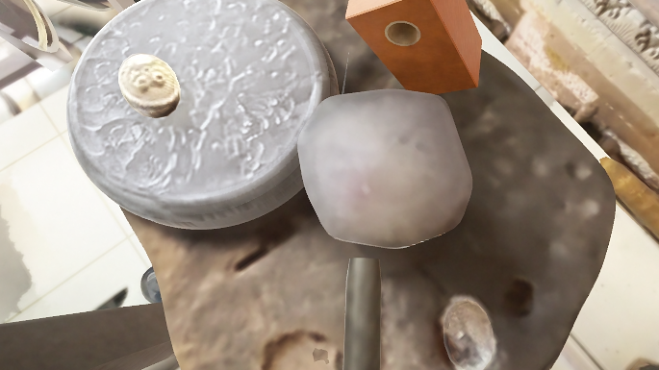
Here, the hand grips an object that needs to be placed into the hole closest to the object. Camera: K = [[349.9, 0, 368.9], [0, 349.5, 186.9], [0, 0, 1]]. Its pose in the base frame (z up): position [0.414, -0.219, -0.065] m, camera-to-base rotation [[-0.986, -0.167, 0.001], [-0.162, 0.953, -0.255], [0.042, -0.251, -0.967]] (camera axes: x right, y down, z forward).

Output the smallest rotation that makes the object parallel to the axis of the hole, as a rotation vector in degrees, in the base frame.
[0, 0, -8]

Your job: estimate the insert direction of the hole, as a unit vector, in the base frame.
[0.00, -1.00, 0.00]

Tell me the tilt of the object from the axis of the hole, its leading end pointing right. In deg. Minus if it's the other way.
-8.1

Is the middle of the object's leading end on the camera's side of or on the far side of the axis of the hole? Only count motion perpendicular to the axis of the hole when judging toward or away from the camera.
camera's side

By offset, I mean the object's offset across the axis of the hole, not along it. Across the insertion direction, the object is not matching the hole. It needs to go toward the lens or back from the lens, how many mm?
Back from the lens, 1.6 mm.
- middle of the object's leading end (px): x=364, y=258
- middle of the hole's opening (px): x=402, y=34
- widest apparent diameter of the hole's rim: 31 px
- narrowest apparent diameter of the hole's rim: 21 px
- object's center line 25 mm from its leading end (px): x=362, y=355
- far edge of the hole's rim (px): x=400, y=44
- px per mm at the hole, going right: 2.9
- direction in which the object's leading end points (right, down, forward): [0.02, -0.97, 0.26]
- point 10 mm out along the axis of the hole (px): x=398, y=59
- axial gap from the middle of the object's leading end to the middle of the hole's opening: 76.8 mm
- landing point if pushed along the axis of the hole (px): x=402, y=30
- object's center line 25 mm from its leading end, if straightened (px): x=348, y=354
